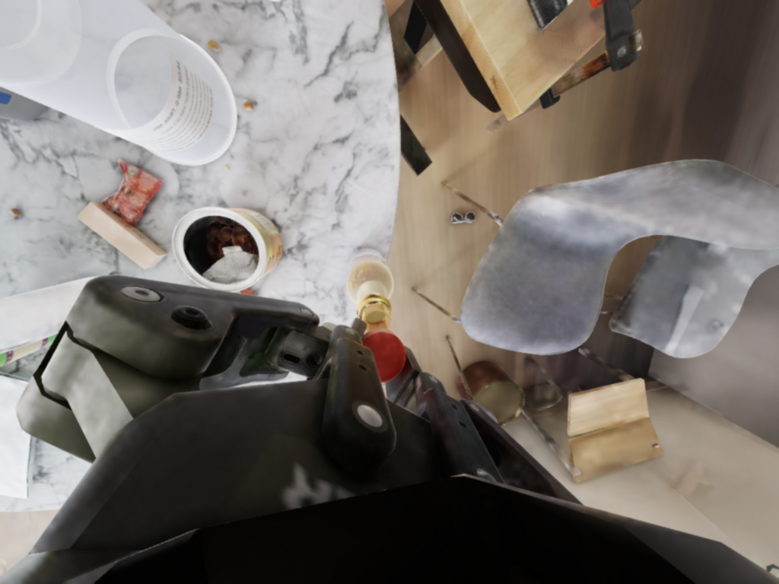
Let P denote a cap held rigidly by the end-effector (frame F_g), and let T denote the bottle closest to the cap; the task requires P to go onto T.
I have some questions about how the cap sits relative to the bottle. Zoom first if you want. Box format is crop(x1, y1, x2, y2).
crop(310, 280, 410, 380)
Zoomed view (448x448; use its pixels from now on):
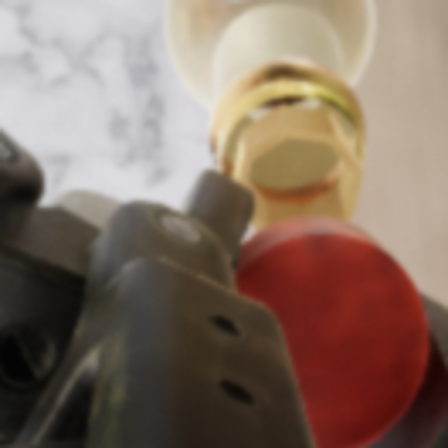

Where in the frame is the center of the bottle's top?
(299, 187)

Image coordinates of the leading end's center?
(308, 317)

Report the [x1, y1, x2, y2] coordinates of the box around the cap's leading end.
[207, 215, 406, 420]

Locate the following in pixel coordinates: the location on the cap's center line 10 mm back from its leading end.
(319, 339)

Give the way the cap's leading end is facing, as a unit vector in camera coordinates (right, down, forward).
[-0.17, 0.00, 0.99]

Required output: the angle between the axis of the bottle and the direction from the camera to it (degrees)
26

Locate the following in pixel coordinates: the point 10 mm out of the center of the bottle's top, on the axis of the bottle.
(304, 217)

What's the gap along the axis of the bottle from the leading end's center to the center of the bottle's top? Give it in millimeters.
34 mm

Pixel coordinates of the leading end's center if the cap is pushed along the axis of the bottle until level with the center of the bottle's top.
(290, 194)

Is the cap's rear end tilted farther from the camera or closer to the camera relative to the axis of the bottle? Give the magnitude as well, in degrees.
18 degrees closer

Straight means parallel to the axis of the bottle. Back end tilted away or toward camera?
toward

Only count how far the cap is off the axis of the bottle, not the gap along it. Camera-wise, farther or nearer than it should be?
Farther

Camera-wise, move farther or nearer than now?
Nearer

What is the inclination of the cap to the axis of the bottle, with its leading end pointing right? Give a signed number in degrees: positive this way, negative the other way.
-5
